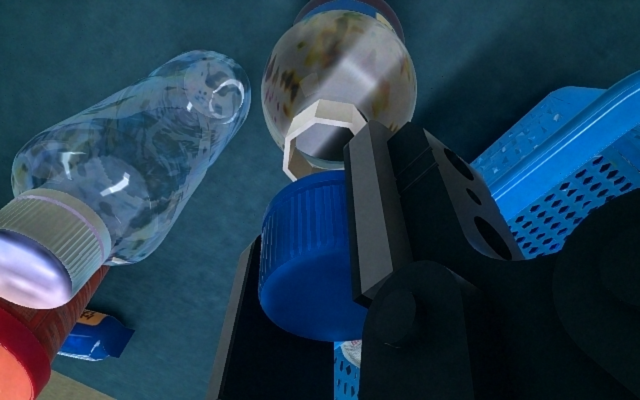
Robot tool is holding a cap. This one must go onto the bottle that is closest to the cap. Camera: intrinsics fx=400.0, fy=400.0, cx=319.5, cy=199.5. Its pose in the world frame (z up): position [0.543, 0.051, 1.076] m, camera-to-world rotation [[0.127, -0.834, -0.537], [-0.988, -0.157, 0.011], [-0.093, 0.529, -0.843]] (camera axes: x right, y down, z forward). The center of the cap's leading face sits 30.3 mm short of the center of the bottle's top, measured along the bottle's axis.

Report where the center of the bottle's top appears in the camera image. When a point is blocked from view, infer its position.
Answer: (326,160)
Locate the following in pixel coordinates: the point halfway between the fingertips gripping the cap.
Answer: (338,233)
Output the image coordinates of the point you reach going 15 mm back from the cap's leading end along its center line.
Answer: (342,288)
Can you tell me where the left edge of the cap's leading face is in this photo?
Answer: (262,224)
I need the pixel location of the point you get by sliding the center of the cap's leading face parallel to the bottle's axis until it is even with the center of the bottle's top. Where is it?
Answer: (343,161)
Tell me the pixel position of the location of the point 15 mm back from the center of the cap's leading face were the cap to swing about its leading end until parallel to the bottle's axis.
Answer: (332,277)
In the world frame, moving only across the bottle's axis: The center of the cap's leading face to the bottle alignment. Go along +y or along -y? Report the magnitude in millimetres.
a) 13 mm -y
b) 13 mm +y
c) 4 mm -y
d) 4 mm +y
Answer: d
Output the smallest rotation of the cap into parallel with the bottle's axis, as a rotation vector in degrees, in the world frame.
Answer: [-9, 9, 0]
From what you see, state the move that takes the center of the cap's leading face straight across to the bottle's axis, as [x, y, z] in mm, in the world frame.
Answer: [-0.5, 4.5, 0.0]
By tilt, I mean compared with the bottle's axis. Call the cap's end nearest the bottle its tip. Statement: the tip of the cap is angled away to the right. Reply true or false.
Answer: false
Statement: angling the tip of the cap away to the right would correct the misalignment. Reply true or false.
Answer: true
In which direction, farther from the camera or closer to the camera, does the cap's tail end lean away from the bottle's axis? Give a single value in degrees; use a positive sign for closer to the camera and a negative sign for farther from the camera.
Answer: -10
